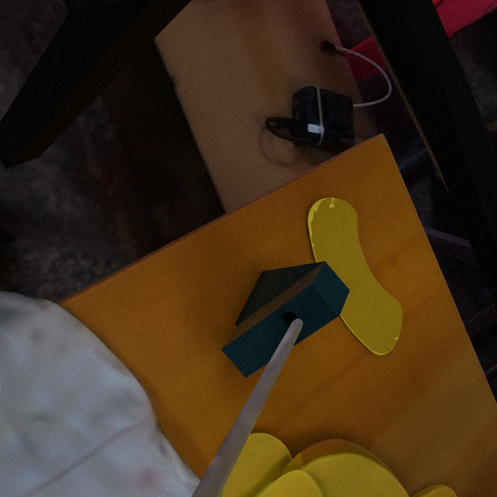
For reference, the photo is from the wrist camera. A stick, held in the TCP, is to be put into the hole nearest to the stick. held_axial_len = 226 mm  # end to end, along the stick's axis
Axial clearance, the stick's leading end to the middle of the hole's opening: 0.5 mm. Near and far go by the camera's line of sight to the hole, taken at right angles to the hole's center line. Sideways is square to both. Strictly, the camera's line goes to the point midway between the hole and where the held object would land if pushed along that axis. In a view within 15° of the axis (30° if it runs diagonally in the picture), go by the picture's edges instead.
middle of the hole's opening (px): (290, 319)
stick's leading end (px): (299, 321)
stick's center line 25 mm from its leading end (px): (282, 353)
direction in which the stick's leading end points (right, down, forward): [0.34, -0.40, 0.85]
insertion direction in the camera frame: [0.31, -0.33, 0.89]
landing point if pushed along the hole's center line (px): (299, 320)

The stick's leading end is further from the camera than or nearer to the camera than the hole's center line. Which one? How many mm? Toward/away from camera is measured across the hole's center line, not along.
1.8 mm nearer

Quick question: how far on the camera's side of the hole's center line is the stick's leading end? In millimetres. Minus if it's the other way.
1.8

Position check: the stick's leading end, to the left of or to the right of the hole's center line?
right

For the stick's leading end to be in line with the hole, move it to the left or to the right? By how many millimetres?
3.8 mm left

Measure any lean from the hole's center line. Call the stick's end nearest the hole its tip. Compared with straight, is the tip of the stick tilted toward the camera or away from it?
The tip is tilted 5° toward the camera.
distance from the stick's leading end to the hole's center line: 4.2 mm
